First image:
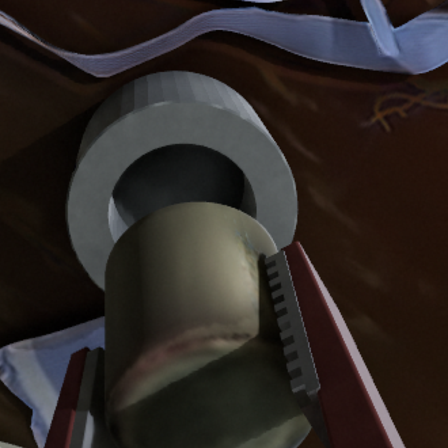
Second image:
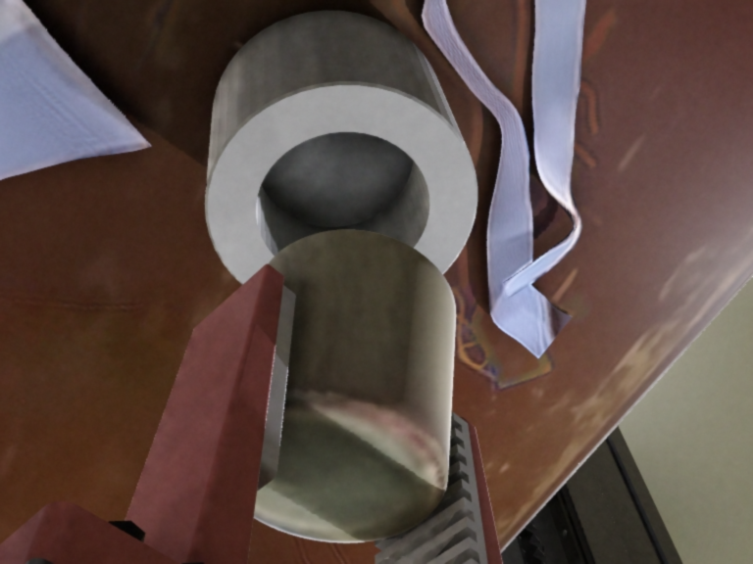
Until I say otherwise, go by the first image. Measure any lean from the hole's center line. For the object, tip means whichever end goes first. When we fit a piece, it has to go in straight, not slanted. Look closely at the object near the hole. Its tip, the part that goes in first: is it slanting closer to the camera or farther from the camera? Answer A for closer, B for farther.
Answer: A
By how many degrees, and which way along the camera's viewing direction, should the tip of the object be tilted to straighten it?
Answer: 13° away from the camera
